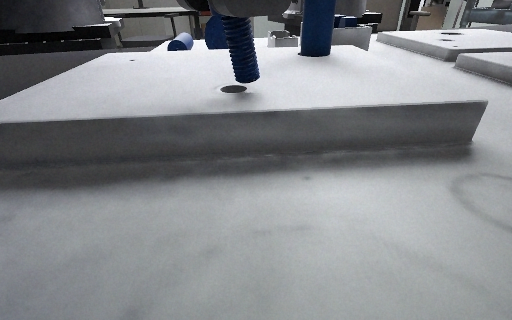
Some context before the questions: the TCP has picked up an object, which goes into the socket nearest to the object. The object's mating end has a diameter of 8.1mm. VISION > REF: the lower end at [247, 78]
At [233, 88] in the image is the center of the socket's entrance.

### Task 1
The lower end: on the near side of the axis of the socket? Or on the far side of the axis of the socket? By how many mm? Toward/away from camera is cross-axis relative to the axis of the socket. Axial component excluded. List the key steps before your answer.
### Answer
Lower end at [247, 78], socket at [233, 88]
Gap along the axis ≈ 4.1 mm
Pushed straight in, it lands at [248, 90]
Its miss has a component of 2.9 px to the near side
Scale that way ≈ 0.87 px/mm
Offset = 2.9 / 0.87 = 3.3 mm
So: 3.3 mm to the near side
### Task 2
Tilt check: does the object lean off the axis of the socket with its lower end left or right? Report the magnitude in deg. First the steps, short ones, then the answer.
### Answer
Lower end at [247, 78]
10 mm back along its center line: [241, 47]
If it were straight, that would be at [246, 45]
The difference has a component of 5.3 px left
At about 3.3 px/mm, that's 5.3 / 3.3 = 1.6 mm
Its upper end leans asin(1.6 / 10) = 9° that way, so its lower end points right
So: 9° right
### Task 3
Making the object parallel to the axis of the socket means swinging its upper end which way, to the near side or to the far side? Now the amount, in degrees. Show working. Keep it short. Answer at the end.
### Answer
Lower end at [247, 78]
10 mm back along its center line: [241, 47]
If it were straight, that would be at [246, 45]
The difference has a component of 0.7 px to the near side
At about 0.51 px/mm, that's 0.7 / 0.51 = 1.4 mm
Its upper end leans asin(1.4 / 10) = 8° that way, so its lower end points to the far side
So: 8° to the far side
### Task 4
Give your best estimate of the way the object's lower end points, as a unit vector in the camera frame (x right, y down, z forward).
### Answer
[0.17, 0.75, 0.64]
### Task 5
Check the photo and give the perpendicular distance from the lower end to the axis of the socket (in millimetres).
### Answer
6.0
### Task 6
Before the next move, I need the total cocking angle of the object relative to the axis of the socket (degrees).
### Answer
12
